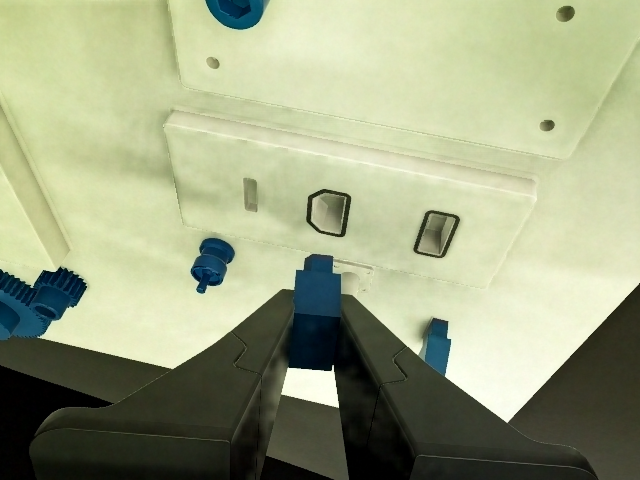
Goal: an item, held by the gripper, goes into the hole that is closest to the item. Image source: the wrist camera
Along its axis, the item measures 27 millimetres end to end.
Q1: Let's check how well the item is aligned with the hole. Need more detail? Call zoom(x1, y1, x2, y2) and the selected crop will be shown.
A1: zoom(160, 80, 470, 390)
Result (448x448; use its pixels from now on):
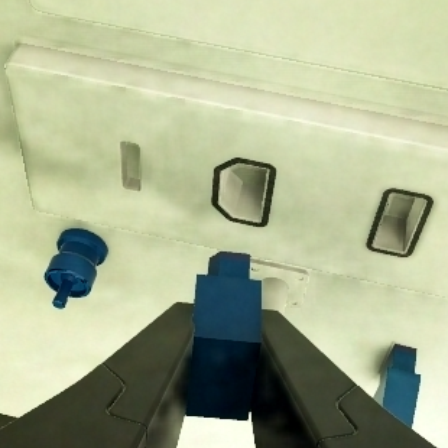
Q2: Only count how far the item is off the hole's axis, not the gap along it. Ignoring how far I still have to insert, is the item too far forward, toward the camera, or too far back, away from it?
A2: It's too far forward.
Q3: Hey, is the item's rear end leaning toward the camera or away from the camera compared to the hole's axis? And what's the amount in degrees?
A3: 15 deg toward
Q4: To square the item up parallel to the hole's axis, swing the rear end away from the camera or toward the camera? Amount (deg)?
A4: 15 deg away
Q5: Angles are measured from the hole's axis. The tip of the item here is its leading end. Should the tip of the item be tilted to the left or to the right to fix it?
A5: The tip should be tilted to the right.
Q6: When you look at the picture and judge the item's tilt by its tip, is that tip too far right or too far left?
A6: The tip is too far left.
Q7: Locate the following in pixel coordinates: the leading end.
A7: (225, 283)
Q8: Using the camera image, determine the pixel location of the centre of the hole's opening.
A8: (242, 192)
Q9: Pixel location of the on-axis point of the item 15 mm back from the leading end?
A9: (223, 335)
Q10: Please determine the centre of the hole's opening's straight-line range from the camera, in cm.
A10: 18.6 cm
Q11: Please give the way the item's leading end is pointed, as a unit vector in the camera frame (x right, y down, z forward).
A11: [0.03, -0.61, 0.79]
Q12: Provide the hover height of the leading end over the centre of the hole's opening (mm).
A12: 31
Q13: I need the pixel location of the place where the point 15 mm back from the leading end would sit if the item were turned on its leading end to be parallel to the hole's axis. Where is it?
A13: (209, 345)
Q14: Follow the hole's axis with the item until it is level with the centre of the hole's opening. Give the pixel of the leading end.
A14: (254, 176)
